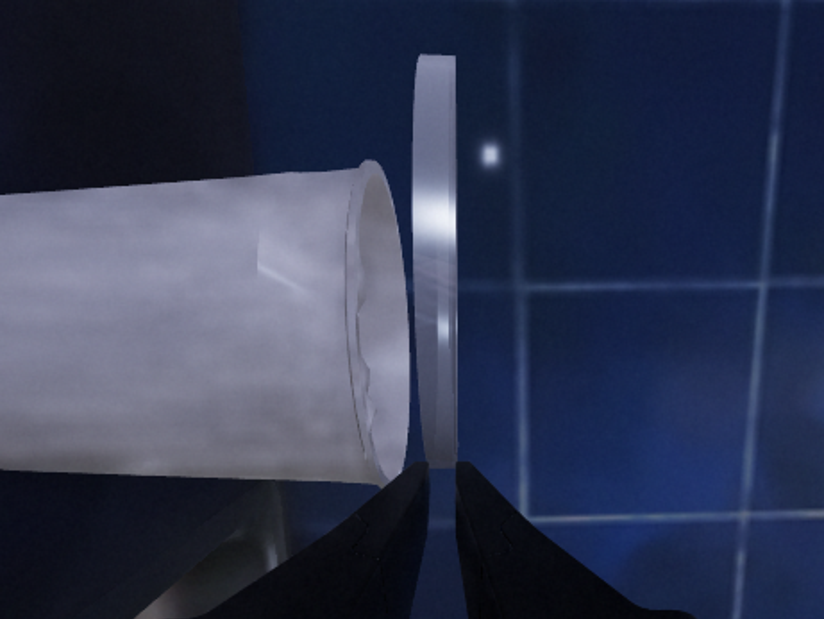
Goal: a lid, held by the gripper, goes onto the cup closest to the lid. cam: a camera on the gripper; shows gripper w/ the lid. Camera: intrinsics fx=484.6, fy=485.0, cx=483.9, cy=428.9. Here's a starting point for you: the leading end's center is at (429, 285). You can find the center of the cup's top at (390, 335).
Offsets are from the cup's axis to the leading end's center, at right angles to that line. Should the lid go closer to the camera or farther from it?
Farther
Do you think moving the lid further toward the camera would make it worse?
Yes
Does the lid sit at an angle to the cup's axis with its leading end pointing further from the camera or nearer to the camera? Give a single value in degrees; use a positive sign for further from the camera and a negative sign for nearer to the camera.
-1
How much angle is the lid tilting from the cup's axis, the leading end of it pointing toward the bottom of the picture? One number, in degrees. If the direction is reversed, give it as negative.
-1
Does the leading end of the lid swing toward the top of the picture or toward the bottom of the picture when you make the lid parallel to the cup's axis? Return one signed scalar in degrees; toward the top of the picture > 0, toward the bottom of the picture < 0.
-1
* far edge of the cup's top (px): (408, 329)
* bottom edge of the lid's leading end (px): (432, 460)
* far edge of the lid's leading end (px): (437, 292)
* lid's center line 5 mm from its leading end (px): (445, 285)
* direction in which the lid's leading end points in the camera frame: [-1.00, 0.00, -0.05]
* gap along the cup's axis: 16.5 mm
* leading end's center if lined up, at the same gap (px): (436, 334)
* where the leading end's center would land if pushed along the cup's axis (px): (377, 286)
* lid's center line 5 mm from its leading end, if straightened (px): (445, 285)
